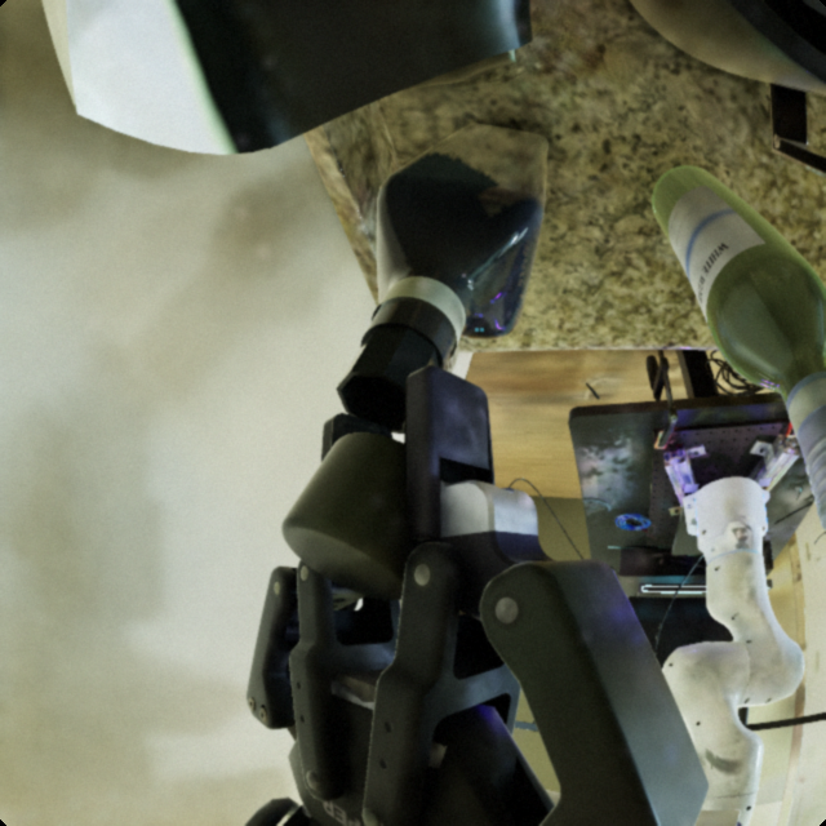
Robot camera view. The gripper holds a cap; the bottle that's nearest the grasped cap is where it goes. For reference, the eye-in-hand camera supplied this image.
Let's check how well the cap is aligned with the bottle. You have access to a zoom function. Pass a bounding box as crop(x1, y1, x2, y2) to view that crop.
crop(220, 280, 550, 610)
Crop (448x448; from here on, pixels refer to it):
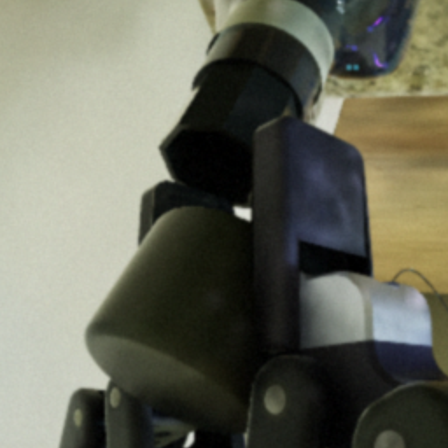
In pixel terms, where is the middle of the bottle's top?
(214, 168)
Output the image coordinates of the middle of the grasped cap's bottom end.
(230, 269)
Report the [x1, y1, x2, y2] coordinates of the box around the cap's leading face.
[152, 205, 314, 322]
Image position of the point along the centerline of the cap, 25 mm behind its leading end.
(169, 385)
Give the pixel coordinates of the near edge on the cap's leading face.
(257, 223)
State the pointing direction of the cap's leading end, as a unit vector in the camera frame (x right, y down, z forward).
[0.36, -0.65, 0.67]
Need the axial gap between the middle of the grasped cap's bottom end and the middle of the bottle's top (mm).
24 mm
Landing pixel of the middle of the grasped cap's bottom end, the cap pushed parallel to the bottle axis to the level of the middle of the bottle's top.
(269, 175)
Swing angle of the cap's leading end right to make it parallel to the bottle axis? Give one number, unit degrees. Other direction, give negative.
-5
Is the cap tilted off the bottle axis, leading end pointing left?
No
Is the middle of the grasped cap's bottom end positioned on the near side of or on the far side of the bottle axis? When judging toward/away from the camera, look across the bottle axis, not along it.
Near side
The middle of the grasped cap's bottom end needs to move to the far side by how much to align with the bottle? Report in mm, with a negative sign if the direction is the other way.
6
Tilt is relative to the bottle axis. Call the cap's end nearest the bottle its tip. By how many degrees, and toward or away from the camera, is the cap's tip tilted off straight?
3 degrees, away from the camera.
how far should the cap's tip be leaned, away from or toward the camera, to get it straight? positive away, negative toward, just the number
-3°
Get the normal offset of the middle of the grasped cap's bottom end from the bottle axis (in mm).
13 mm
